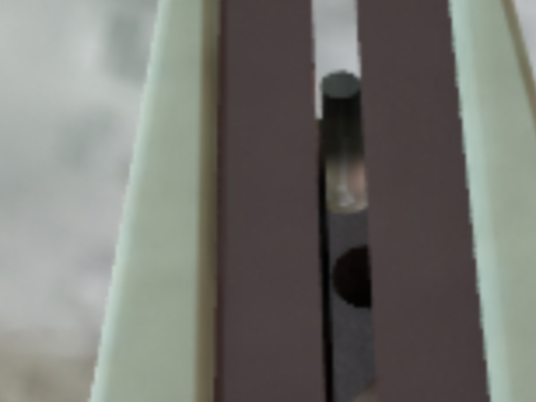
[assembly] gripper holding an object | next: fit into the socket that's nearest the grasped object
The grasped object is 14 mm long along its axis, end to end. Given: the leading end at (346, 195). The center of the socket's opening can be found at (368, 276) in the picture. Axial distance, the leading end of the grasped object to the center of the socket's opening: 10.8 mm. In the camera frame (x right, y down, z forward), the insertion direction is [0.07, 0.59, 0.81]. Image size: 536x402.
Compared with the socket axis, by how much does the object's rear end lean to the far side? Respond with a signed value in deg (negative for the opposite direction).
+12
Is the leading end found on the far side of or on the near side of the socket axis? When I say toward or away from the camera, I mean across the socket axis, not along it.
far side
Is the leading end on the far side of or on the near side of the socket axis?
far side
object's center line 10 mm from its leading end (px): (341, 114)
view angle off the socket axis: 30°
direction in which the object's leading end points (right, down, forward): [0.08, 0.74, 0.67]
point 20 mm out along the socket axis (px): (364, 159)
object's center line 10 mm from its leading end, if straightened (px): (343, 132)
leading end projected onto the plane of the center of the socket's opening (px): (349, 256)
